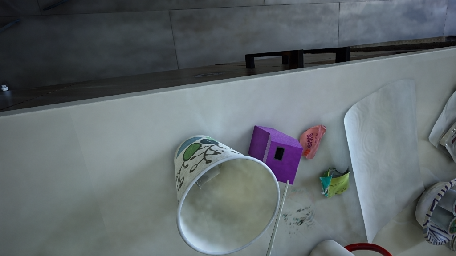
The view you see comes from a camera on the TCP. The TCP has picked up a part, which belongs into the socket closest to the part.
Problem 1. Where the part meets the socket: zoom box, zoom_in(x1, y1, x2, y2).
zoom_in(240, 120, 340, 220)
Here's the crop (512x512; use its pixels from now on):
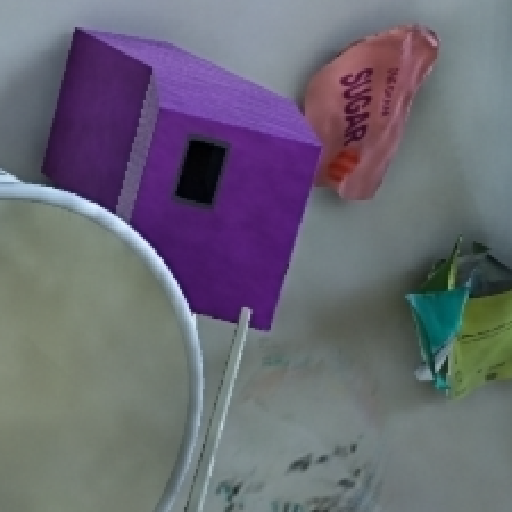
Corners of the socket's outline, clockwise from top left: (190, 138), (226, 147), (211, 205), (175, 196)
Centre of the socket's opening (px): (200, 172)
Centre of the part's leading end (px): (243, 324)
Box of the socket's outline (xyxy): [175, 138, 226, 205]

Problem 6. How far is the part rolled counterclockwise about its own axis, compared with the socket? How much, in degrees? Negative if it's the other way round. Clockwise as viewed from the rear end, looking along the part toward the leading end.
+3.7
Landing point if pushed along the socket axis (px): (200, 164)
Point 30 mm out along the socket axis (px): (213, 220)
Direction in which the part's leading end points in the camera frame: [0.33, -0.14, 0.93]

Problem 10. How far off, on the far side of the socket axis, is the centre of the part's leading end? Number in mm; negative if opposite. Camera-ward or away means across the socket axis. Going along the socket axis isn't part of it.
-1.6

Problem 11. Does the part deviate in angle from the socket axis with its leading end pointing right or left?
Right

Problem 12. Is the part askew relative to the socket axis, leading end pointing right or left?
Right
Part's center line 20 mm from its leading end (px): (227, 384)
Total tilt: 11.4 deg
